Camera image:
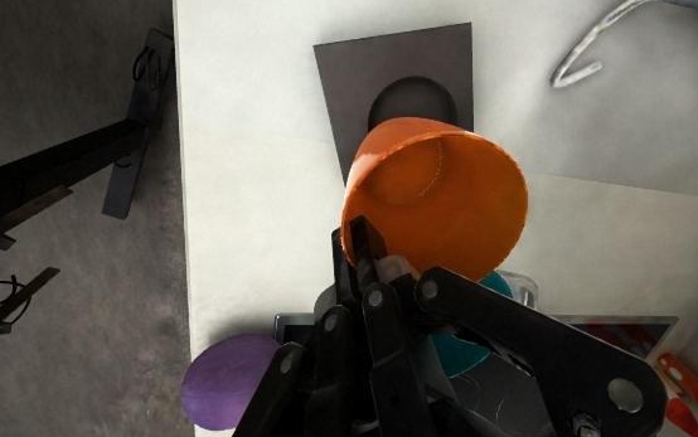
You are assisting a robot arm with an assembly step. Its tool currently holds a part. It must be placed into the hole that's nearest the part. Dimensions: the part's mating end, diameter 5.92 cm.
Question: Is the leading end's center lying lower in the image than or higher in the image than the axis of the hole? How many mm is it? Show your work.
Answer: Leading end at (399, 157), hole at (413, 124)
Gap along the axis ≈ 13.6 mm
Pushed straight in, it lands at (395, 150)
Its miss has a component of 25.1 px down in the image
Scale that way ≈ 1.46 px/mm
Offset = 25.1 / 1.46 = 17.2 mm
=> Lower, 17.2 mm
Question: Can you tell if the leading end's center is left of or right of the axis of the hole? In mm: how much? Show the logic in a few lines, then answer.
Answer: Leading end at (399, 157), hole at (413, 124)
Gap along the axis ≈ 13.6 mm
Pushed straight in, it lands at (395, 150)
Its miss has a component of 17.6 px left
Scale that way ≈ 1.48 px/mm
Offset = 17.6 / 1.48 = 11.9 mm
=> Left, 11.9 mm
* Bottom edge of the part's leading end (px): (399, 193)
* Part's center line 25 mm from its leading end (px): (408, 173)
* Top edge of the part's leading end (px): (400, 117)
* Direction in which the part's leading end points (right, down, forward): [-0.18, -0.41, 0.89]
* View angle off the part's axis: 24 degrees
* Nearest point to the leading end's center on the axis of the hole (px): (419, 129)
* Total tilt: 1 degree
